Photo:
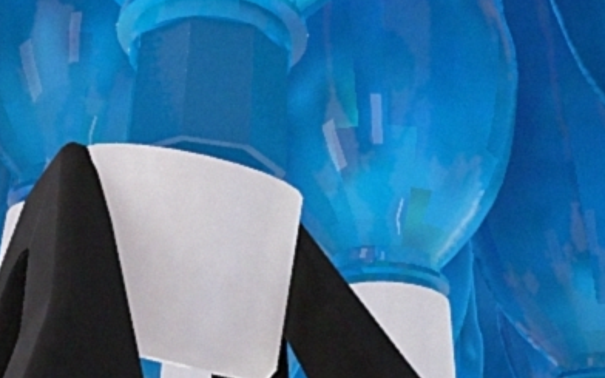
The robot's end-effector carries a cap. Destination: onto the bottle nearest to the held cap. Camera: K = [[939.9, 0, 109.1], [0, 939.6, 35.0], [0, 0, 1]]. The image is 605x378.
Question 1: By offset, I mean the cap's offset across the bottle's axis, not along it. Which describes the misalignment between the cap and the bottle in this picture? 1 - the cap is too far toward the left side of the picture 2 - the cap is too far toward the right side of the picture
1
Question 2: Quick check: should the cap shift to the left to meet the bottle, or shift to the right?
It should shift to the right.
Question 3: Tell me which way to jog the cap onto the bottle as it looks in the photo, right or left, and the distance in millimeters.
Right, 1.7 millimeters
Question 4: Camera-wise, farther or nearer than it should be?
Nearer
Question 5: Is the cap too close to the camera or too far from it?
Too close
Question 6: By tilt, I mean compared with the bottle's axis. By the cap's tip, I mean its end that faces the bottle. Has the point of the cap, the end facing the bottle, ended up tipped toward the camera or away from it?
Toward the camera
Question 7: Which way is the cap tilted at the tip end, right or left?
Right
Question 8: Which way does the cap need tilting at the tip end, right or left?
Left
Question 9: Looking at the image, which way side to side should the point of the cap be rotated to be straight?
Left
